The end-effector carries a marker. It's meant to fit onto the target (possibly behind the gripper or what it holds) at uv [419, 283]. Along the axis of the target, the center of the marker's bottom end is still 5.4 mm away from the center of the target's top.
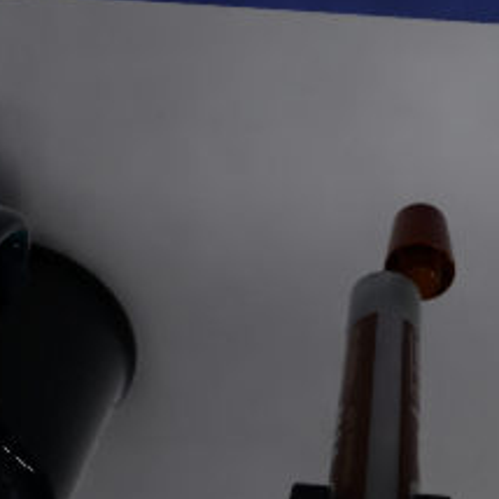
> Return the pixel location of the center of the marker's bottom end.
[385, 300]
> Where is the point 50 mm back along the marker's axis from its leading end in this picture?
[377, 441]
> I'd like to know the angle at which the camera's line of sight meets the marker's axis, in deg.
34°
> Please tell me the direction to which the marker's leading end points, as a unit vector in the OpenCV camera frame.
[0.06, -0.49, 0.87]
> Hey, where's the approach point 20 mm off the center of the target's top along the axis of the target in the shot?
[419, 331]
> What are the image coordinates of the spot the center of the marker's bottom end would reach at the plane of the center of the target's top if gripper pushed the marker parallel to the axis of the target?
[386, 288]
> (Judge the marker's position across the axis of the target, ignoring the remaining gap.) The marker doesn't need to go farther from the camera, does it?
No, it doesn't.
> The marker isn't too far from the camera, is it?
Yes, it is.
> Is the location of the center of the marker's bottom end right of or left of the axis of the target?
left
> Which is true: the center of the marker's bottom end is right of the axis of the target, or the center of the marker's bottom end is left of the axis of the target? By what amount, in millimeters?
left, 8.3 mm
